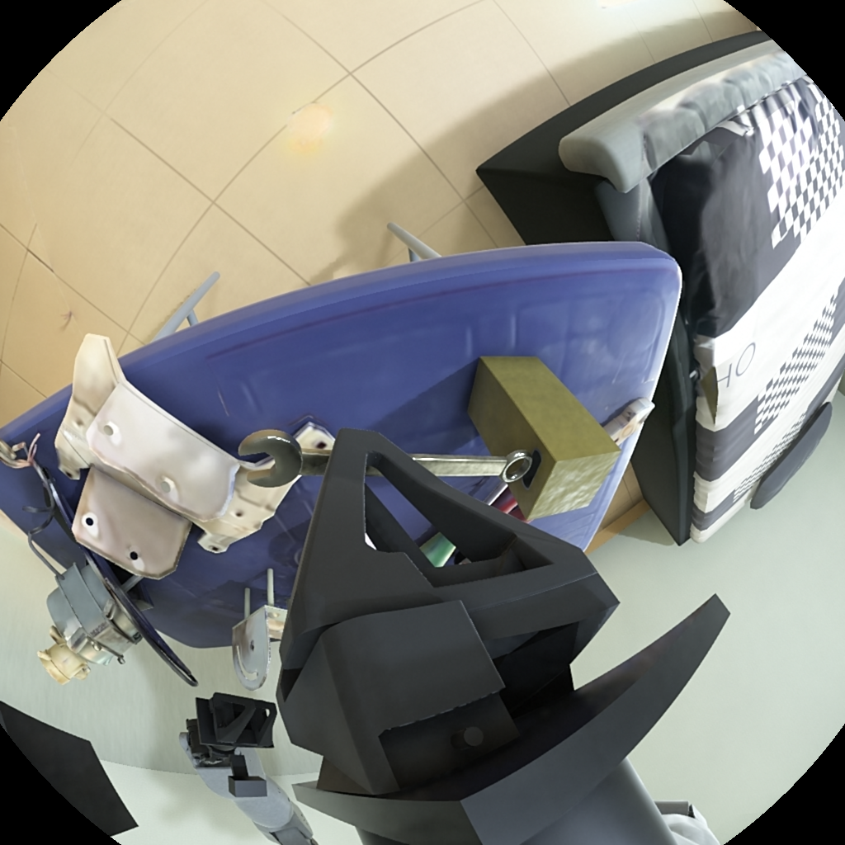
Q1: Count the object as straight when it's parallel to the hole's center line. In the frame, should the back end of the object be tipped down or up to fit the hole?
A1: down

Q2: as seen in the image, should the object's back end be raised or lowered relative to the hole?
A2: it should be lowered.

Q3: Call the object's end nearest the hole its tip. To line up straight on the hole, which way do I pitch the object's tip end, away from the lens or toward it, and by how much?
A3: Toward the lens, 15°

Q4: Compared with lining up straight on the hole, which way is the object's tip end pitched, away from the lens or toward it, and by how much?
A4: Away from the lens, 15°

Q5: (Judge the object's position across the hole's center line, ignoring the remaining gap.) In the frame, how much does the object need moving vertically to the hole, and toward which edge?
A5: 1.6 mm, toward the bottom edge

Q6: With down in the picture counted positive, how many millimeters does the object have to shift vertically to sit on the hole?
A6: 1.6 mm
